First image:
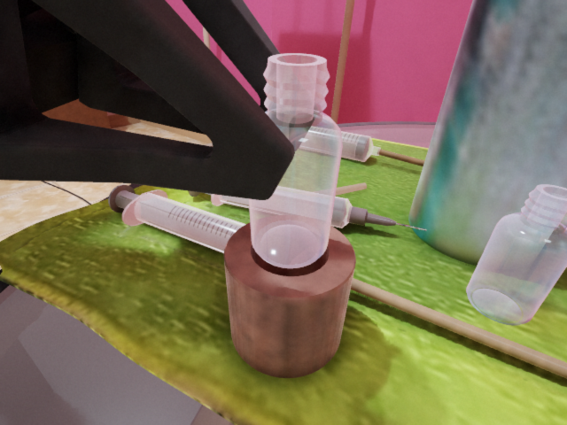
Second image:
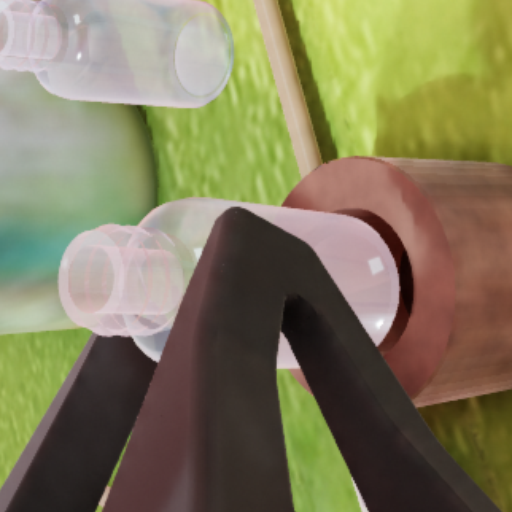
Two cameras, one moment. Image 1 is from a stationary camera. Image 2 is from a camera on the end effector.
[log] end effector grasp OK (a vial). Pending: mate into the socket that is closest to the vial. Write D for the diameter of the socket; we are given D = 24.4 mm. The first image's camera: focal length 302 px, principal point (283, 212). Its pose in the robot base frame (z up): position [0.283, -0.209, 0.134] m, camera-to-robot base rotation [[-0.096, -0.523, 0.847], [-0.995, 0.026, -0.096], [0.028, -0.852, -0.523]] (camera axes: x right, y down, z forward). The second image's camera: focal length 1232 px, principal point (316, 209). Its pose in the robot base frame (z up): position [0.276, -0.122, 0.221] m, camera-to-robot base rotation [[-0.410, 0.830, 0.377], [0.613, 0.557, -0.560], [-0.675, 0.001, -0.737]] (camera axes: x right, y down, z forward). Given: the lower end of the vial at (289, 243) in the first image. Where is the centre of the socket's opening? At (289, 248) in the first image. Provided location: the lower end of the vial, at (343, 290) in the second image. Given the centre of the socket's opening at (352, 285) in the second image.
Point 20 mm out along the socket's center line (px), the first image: (292, 191)
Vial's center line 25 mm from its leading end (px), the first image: (292, 173)
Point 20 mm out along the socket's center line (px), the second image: (261, 292)
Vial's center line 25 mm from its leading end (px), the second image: (236, 285)
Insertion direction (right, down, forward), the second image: [0.68, 0.00, 0.74]
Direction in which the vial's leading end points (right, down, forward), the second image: [0.61, 0.08, 0.79]
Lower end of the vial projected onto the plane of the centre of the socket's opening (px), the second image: (350, 290)
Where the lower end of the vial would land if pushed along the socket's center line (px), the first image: (289, 247)

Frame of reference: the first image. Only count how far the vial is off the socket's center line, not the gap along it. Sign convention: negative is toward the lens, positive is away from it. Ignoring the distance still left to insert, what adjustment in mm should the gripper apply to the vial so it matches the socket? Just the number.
-0.7

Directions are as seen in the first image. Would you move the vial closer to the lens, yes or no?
Yes

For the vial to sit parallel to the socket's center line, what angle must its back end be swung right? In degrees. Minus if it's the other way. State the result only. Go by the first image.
0.3

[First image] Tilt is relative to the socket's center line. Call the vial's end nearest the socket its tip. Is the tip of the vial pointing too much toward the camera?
No

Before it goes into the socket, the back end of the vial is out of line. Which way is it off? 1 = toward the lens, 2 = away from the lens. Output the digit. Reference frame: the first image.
1

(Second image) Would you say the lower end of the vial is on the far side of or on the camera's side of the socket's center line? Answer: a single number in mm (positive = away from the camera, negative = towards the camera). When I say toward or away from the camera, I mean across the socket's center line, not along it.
0.4

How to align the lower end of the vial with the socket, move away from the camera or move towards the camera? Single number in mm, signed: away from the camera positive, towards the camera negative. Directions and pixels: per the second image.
-0.4
